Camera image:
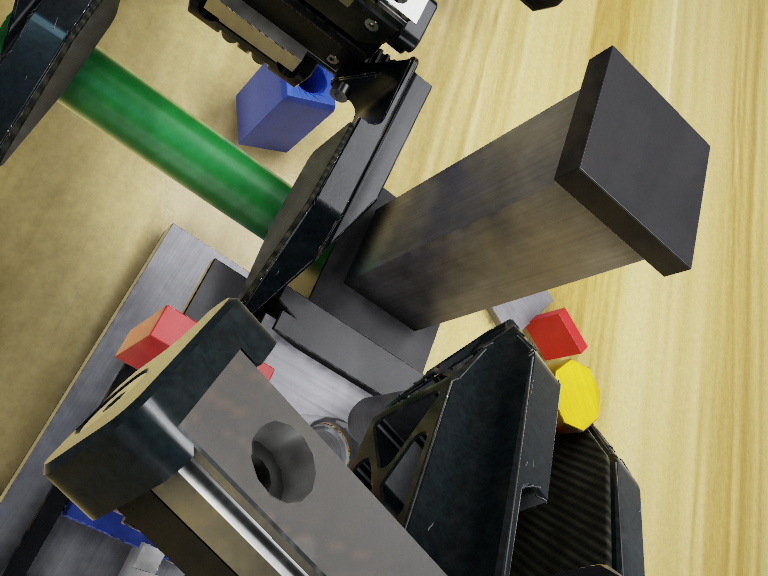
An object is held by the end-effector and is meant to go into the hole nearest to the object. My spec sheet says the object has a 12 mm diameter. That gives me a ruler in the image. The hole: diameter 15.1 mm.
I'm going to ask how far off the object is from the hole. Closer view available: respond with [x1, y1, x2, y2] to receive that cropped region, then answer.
[260, 300, 470, 510]
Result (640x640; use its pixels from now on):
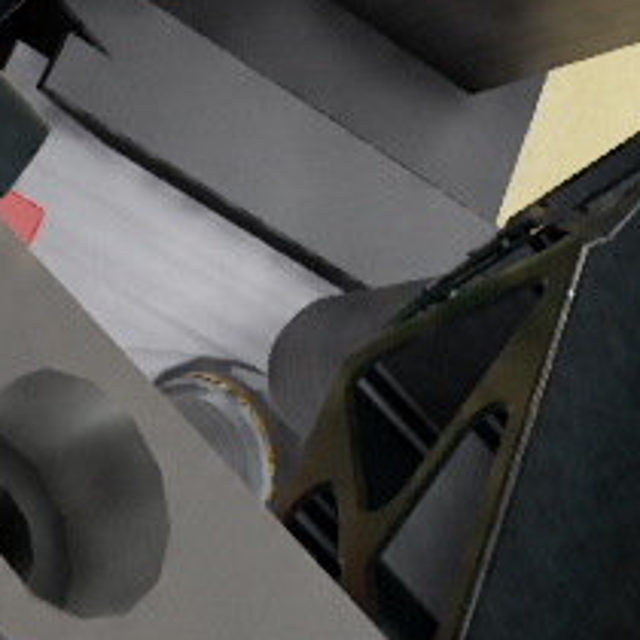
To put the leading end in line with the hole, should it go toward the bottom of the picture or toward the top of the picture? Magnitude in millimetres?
down, 6.2 mm
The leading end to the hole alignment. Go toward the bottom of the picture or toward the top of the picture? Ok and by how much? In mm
down, 6.2 mm
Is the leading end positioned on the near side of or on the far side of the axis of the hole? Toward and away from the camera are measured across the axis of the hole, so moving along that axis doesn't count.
far side
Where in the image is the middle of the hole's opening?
x=215, y=468
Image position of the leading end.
x=319, y=375
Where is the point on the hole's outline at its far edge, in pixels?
x=304, y=456
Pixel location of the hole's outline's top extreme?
x=205, y=362
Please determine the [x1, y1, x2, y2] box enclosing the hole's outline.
[123, 364, 302, 574]
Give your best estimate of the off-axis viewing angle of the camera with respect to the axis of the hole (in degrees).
29.7°
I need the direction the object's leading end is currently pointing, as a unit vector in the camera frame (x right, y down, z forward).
[-0.56, 0.23, 0.79]
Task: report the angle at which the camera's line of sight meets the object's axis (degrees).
33.1°
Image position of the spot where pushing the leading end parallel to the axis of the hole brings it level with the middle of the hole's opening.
x=293, y=379
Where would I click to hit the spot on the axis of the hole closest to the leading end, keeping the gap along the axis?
x=241, y=465
